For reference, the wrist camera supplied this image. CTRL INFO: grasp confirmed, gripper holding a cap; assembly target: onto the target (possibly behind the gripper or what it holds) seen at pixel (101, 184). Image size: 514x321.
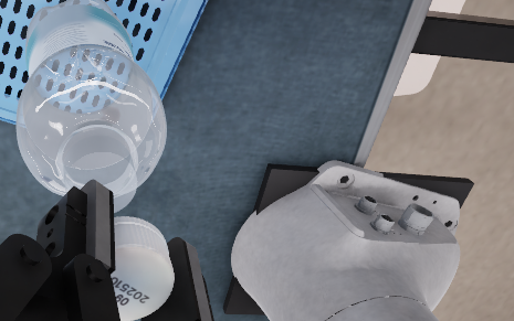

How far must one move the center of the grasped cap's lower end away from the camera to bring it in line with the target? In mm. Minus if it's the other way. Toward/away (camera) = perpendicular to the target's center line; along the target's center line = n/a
-11
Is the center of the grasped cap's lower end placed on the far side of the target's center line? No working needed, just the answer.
Yes
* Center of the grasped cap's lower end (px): [120, 257]
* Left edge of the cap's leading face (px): [72, 266]
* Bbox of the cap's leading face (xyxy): [71, 216, 167, 294]
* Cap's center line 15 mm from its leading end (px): [127, 286]
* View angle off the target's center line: 30 deg
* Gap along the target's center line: 28 mm
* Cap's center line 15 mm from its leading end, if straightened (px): [125, 287]
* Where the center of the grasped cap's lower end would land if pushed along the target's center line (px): [111, 210]
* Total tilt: 2 deg
